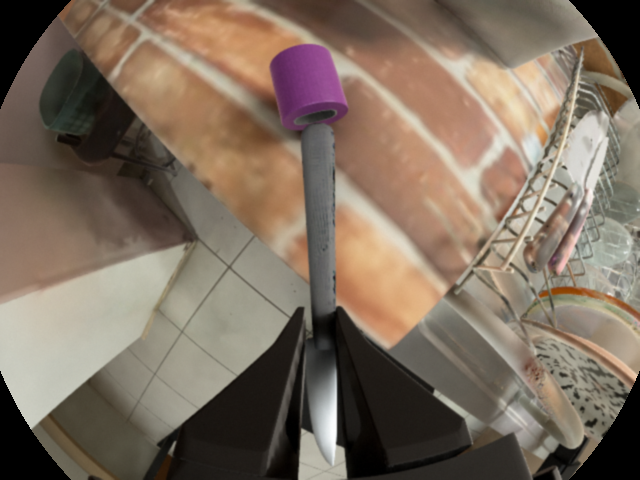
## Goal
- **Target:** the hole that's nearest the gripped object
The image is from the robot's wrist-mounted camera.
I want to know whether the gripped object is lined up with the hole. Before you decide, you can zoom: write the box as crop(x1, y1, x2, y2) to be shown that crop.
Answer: crop(250, 90, 390, 230)
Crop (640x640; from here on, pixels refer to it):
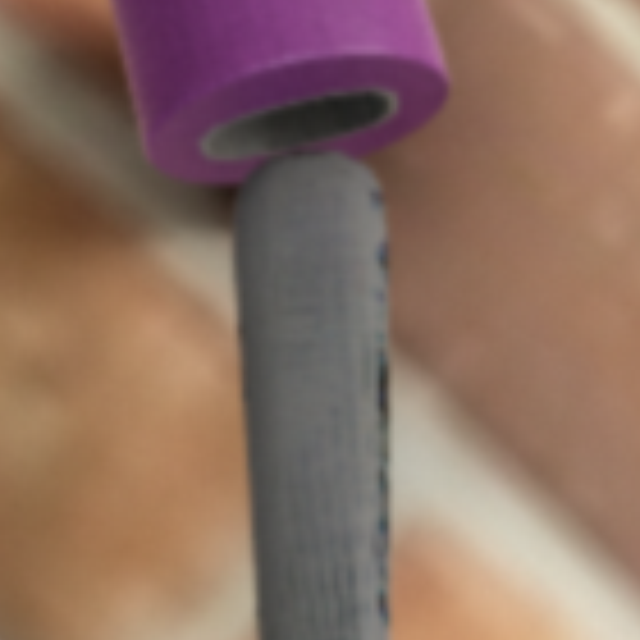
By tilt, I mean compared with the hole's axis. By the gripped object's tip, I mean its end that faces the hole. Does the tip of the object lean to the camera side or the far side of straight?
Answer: It leans to the far side, by 8°.
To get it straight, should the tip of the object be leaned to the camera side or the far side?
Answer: Lean it 8° to the camera side.
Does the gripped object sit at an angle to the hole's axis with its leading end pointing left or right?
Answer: right
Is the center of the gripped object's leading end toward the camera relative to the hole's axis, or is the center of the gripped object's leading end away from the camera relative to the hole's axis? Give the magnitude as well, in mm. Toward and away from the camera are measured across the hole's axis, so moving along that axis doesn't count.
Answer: 0 mm
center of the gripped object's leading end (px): (307, 159)
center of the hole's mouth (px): (299, 125)
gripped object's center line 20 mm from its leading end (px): (313, 341)
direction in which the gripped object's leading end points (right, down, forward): [-0.03, -1.00, 0.00]
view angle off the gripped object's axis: 62°
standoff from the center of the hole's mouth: 4 mm
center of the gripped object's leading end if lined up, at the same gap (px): (308, 160)
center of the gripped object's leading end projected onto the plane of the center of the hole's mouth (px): (298, 124)
